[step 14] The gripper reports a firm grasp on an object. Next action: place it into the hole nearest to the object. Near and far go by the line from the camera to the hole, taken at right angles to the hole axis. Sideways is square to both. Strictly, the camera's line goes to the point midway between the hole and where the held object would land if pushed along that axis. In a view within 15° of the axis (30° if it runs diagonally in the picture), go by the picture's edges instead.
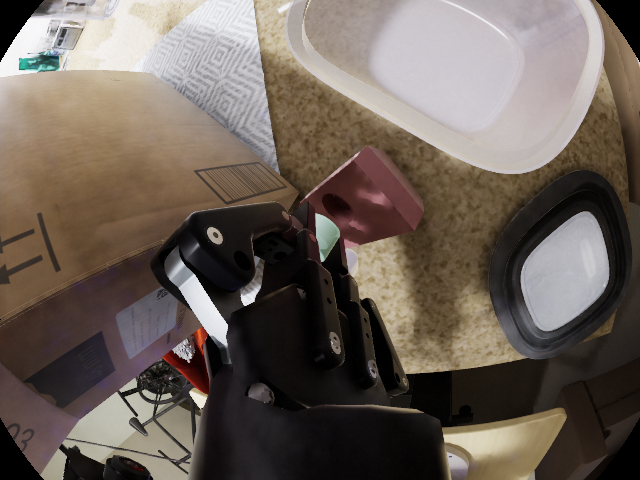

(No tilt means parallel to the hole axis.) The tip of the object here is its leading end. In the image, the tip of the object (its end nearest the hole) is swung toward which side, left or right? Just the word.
left

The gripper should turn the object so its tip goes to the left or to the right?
So the tip goes to the right.

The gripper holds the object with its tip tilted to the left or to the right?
The tip is tilted to the left.
